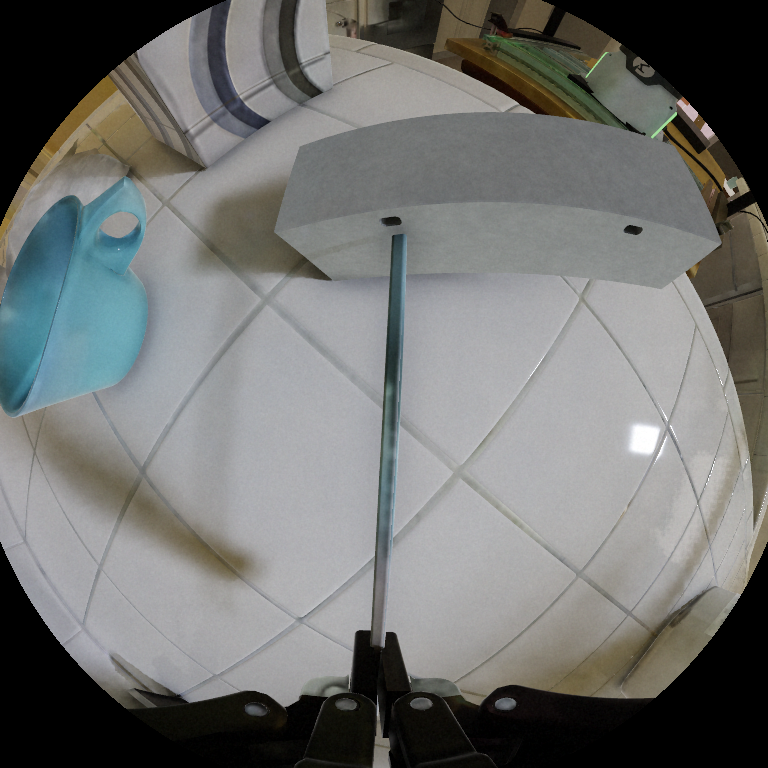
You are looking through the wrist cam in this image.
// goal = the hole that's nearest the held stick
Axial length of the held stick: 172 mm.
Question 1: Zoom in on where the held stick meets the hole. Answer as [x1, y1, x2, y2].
[310, 170, 460, 320]
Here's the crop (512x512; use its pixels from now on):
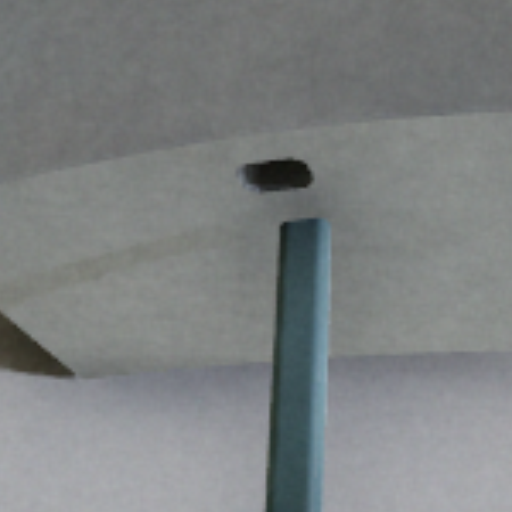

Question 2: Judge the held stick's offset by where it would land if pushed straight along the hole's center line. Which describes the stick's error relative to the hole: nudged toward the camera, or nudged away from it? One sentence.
It's nudged away from the camera.

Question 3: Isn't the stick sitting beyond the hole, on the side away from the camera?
Yes

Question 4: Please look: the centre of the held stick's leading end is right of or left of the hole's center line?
Right

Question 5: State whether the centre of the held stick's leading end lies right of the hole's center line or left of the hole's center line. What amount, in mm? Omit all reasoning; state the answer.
2.8 mm right

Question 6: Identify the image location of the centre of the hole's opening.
(274, 176)

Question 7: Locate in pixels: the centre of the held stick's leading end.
(305, 228)

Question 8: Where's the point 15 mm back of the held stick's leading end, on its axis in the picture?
(299, 376)

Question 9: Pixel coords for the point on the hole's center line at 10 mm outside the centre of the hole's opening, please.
(268, 275)

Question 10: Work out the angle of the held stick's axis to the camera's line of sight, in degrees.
54

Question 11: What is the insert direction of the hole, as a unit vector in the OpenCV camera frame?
[0.06, -1.00, 0.06]

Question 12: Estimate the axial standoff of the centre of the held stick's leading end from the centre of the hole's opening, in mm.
2.0

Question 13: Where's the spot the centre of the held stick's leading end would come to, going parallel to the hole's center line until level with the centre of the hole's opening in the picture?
(306, 210)

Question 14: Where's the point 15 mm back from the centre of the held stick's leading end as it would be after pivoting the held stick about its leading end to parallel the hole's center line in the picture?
(297, 381)

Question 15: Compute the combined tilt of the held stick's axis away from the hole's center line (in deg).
3
